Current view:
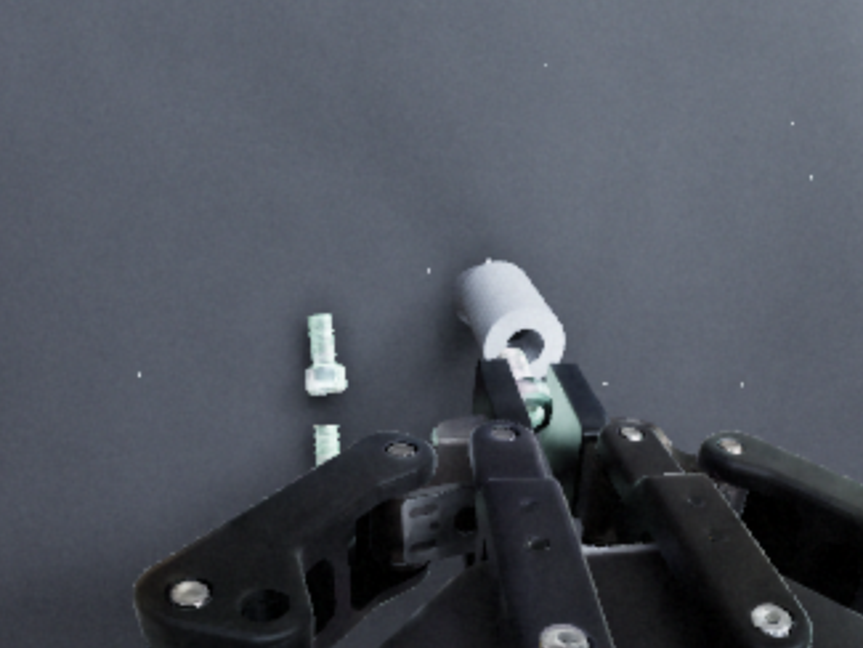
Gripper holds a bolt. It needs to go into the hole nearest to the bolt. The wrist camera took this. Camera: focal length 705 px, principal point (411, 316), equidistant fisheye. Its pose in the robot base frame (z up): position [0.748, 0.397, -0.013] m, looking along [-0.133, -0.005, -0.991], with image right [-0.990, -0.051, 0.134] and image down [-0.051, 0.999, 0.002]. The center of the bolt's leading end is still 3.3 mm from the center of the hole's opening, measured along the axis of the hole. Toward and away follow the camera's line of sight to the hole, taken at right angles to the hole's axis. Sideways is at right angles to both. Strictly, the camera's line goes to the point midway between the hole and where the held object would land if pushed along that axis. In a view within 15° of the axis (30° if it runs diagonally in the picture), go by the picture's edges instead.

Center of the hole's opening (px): (525, 346)
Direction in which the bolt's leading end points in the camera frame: [-0.08, -0.49, 0.87]
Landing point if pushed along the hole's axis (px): (507, 354)
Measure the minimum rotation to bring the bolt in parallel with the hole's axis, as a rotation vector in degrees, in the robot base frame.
[6, -1, 0]
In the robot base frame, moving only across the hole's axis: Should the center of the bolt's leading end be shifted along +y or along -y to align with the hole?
-y
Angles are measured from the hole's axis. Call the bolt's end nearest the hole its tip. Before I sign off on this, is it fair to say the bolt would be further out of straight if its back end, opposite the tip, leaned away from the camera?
Yes
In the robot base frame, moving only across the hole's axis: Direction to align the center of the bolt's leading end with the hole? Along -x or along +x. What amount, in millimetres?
4.3 mm -x
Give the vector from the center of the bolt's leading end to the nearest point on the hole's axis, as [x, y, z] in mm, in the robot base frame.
[-4.3, -2.2, 0.9]
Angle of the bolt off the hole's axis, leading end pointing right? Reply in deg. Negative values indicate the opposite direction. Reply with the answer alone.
+4
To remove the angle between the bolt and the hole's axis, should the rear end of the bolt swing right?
Yes
